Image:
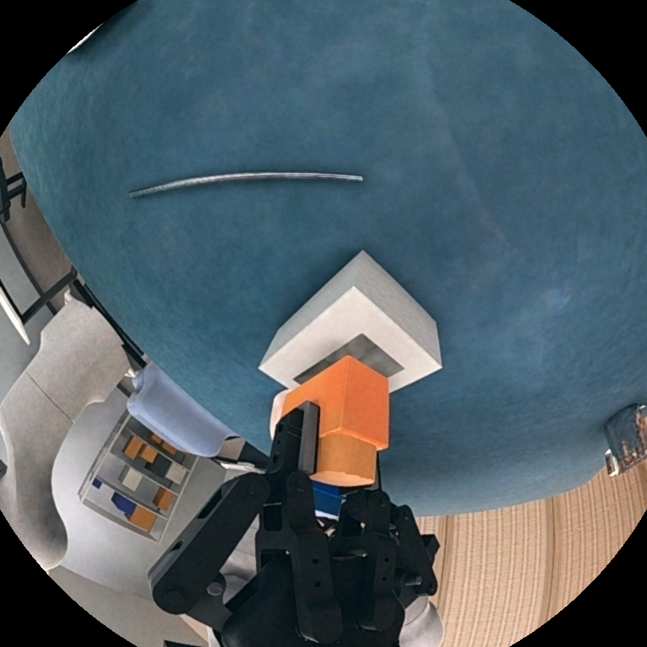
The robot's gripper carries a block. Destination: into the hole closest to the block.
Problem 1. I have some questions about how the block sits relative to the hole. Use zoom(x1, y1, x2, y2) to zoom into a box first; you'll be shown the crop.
zoom(220, 230, 470, 480)
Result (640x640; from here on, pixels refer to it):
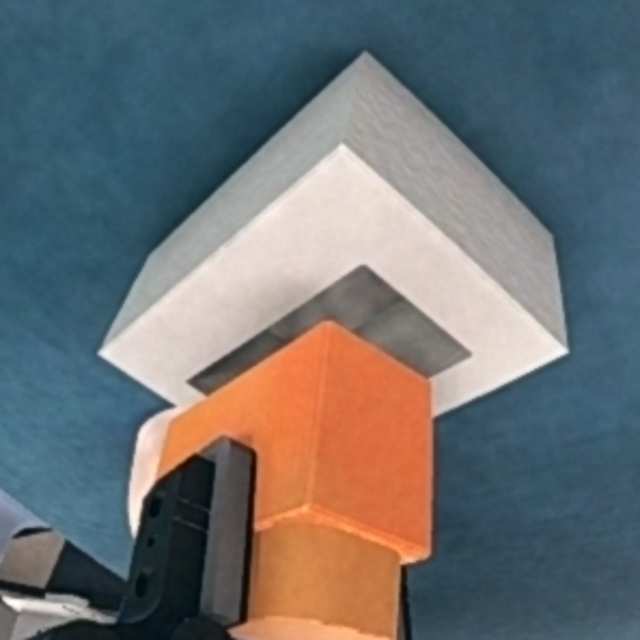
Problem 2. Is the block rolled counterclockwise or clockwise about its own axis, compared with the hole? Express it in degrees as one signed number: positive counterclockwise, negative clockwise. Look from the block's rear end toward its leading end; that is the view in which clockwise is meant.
1
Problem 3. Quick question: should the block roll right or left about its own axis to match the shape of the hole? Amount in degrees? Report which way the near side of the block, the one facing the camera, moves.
Right, 1°
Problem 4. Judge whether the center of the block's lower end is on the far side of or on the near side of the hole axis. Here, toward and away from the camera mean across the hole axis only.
Far side
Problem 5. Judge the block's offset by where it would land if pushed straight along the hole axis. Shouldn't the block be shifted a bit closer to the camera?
Yes
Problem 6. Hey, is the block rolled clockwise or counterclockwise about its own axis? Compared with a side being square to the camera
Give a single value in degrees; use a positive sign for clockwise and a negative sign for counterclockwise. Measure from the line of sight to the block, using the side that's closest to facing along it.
35
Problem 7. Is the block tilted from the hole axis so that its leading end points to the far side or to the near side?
Near side
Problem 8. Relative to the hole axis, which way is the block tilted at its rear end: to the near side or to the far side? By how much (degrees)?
Far side, 3°
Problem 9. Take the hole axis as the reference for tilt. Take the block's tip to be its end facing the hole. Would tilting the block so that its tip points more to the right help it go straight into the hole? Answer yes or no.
yes
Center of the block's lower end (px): (289, 406)
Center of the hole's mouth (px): (317, 371)
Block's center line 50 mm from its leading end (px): (258, 613)
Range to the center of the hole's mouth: 15.9 cm
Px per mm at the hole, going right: 4.2
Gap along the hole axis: 10 mm
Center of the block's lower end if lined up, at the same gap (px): (309, 404)
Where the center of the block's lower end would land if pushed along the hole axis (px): (297, 374)
